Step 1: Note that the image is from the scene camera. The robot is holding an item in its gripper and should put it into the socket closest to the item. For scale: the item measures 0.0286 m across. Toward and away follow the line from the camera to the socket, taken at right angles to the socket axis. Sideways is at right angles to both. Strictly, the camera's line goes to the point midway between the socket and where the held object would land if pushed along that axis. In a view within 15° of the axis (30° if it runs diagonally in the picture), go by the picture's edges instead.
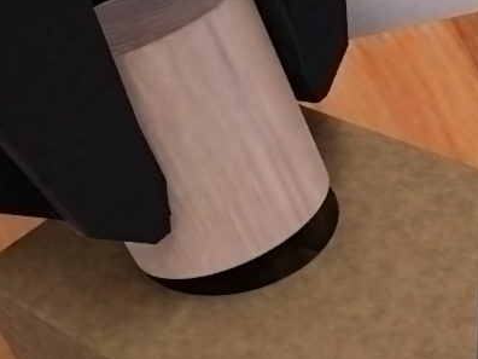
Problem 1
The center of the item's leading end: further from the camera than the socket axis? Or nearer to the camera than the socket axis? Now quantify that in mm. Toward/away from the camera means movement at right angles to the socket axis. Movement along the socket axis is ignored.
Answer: nearer, 3 mm
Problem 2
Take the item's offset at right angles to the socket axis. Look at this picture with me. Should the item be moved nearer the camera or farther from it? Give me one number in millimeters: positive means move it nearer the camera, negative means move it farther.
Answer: -3 mm
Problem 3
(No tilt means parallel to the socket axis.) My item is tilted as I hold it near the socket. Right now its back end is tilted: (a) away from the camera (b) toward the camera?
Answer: a
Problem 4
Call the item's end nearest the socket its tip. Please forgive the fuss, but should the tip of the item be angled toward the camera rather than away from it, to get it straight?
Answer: No
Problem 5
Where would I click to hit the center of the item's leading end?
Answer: [233, 215]
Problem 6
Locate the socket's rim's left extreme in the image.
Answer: [133, 250]
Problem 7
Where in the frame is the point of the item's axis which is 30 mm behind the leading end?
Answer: [132, 16]
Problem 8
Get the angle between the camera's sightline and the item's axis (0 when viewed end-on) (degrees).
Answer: 64°
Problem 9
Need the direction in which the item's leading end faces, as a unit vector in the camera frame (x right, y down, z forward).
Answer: [0.28, 0.80, 0.53]
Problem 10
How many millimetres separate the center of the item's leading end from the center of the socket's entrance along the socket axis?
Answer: 4 mm
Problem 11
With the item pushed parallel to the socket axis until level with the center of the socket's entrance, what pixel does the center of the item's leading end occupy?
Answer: [239, 235]
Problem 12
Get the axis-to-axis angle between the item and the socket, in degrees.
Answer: 15°
